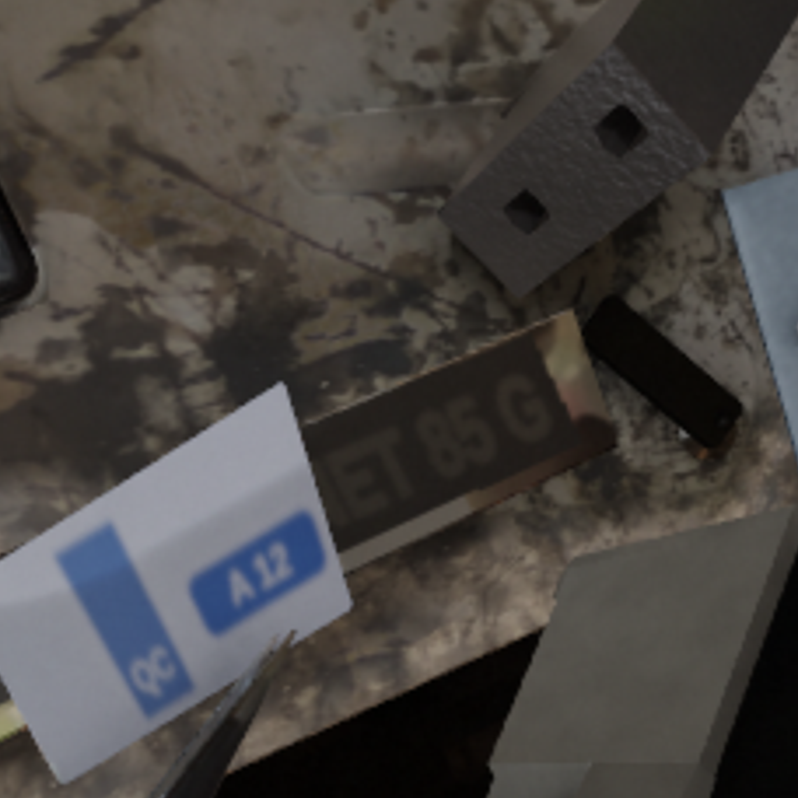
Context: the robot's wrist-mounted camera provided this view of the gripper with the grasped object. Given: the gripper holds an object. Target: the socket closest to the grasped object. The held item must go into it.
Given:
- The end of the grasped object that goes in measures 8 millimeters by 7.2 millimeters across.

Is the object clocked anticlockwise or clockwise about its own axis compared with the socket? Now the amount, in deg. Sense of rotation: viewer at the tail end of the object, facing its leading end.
clockwise, 2°
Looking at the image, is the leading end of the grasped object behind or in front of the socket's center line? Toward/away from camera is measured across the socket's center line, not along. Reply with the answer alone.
in front
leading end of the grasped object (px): (286, 632)
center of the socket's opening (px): (619, 132)
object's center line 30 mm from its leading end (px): (189, 783)
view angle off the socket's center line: 38°
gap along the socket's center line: 140.5 mm
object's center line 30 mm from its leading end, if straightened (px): (187, 779)
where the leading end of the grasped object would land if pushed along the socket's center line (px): (634, 108)
